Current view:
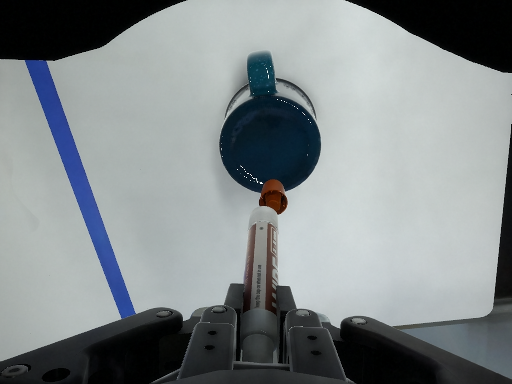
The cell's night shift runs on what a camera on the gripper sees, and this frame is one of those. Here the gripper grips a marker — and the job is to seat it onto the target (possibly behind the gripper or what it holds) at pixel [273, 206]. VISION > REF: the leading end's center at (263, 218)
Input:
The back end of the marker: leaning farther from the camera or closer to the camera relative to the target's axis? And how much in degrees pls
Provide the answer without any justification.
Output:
Farther, 6°

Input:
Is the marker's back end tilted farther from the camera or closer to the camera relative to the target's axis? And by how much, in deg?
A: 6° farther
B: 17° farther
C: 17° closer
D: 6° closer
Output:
A

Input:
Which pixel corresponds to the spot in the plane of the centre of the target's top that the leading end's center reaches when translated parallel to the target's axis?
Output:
(264, 210)

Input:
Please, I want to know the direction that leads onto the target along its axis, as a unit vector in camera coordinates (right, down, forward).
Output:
[0.04, -0.40, 0.92]

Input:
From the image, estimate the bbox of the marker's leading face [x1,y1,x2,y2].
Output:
[249, 205, 278, 230]

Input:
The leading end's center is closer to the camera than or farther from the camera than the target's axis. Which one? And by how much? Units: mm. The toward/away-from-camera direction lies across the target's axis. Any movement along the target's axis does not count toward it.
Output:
Farther, 3.0 mm

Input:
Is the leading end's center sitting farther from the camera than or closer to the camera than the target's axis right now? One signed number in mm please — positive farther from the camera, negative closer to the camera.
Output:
3.0

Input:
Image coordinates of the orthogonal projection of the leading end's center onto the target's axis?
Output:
(273, 214)

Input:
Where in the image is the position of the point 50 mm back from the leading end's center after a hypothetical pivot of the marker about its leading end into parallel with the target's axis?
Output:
(261, 264)

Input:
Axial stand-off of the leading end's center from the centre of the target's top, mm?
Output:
10.3 mm

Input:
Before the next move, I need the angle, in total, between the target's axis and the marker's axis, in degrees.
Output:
6°
